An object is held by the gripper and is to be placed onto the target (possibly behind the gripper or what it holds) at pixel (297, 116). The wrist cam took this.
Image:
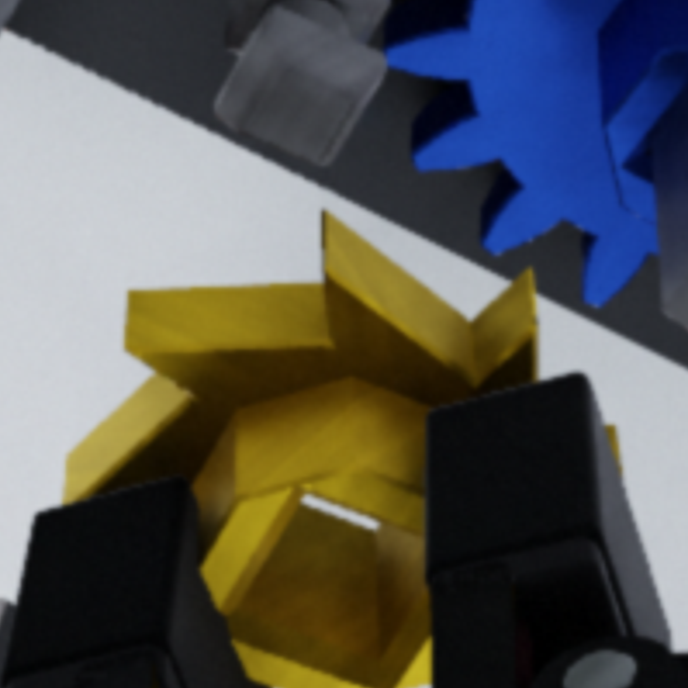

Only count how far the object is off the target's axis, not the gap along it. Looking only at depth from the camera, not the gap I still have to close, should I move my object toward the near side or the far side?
Toward the near side.
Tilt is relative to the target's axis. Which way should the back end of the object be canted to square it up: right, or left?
It should be canted left.
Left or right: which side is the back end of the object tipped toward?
Right
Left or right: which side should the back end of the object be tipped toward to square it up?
Left
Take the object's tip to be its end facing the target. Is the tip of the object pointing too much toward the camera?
No
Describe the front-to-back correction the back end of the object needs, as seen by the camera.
Leaning away from the camera
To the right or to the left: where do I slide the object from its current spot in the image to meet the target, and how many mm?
To the left, 4.0 mm
